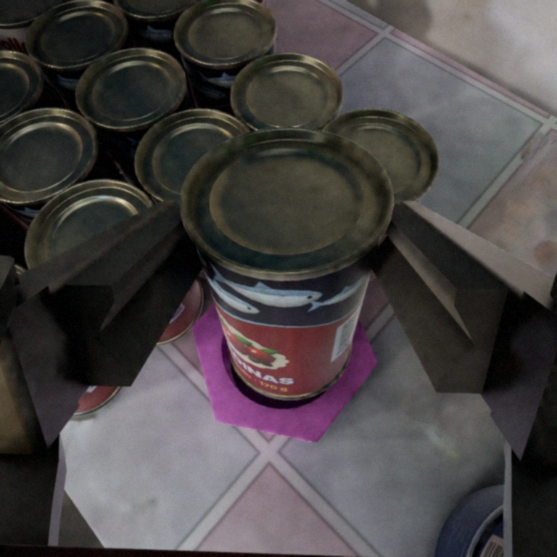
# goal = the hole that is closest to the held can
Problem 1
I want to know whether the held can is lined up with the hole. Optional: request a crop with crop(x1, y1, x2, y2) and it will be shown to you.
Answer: crop(100, 90, 430, 420)
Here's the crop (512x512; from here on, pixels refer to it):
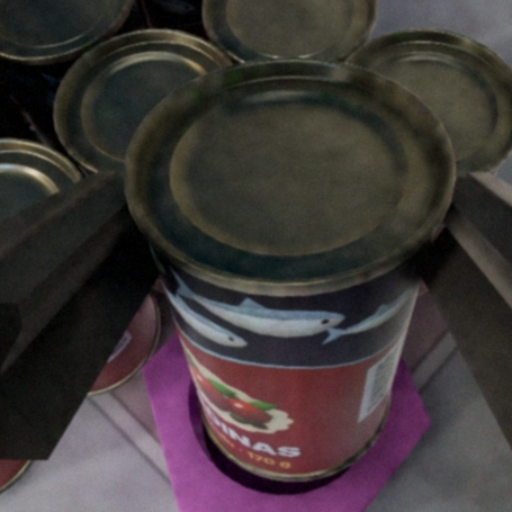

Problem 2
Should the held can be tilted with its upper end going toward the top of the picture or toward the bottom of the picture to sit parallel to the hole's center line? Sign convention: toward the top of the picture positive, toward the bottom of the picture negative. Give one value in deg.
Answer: -12

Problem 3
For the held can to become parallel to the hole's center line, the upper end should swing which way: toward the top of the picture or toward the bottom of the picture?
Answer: Down

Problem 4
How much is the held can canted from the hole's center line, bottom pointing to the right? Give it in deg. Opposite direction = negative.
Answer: 1

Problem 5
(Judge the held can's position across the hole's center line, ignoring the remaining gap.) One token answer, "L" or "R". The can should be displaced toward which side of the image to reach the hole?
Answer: L

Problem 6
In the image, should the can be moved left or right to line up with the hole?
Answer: Left
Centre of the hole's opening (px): [283, 394]
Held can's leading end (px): [293, 387]
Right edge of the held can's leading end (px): [389, 385]
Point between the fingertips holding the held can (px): [290, 218]
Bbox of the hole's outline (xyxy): [188, 305, 378, 494]
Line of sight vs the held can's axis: 26 degrees
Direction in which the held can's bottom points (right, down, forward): [0.03, 0.58, 0.82]
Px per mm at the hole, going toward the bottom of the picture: 3.3

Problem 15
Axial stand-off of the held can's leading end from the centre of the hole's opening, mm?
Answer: Can't tell exactly from nearly end-on: roughly 6 to 25 mm. A side view would settle it.
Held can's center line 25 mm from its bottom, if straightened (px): [295, 363]
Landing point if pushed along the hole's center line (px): [293, 394]
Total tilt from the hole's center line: 12 degrees
